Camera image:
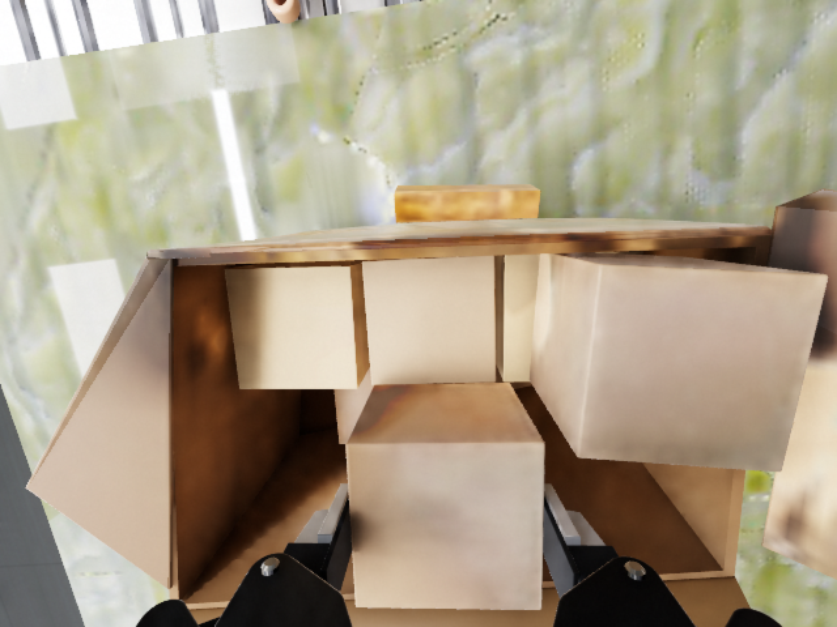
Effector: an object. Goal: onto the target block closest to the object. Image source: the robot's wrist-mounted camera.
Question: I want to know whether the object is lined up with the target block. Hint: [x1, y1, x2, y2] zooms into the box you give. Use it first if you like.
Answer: [210, 180, 640, 610]
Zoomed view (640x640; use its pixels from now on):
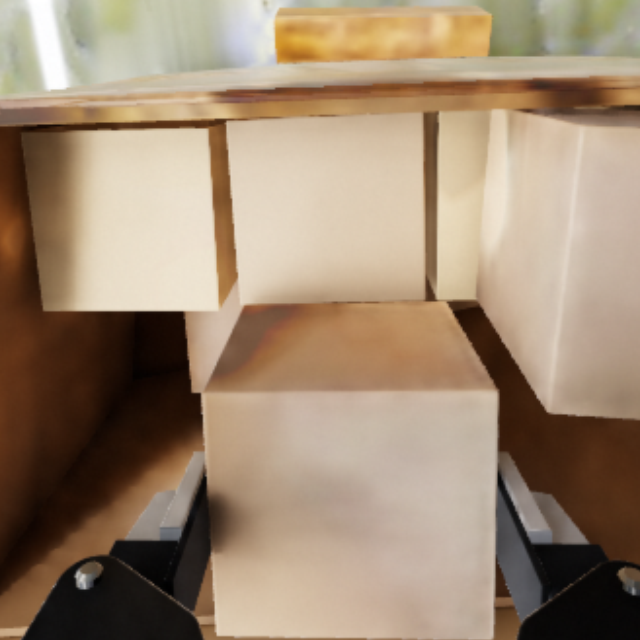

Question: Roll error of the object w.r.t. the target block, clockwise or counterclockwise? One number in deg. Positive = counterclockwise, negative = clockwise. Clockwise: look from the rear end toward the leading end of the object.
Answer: -1

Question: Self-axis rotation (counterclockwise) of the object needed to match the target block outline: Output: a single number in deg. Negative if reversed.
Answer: 1
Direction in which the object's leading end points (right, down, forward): [0.04, -0.15, 0.99]

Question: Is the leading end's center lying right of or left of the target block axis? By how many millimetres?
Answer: Right, 34.3 mm

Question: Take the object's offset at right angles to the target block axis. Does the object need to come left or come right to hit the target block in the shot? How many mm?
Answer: Left, 34.3 mm
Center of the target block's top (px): (256, 331)
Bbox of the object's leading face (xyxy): [243, 300, 446, 478]
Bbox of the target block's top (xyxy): [179, 264, 331, 394]

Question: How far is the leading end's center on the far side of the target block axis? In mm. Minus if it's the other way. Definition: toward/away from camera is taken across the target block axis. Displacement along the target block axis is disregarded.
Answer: -10.0

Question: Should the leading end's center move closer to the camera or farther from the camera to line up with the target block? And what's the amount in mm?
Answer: Farther, 10.0 mm
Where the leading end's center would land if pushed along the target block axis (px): (346, 324)
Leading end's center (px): (346, 392)

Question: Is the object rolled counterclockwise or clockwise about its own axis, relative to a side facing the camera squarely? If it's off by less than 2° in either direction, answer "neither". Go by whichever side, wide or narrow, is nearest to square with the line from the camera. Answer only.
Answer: neither
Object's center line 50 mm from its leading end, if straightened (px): (346, 513)
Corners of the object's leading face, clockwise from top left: (243, 303), (446, 300), (445, 478), (252, 478)

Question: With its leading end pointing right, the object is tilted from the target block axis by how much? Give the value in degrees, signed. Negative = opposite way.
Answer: 0

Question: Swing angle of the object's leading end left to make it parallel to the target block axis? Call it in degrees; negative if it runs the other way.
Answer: 0
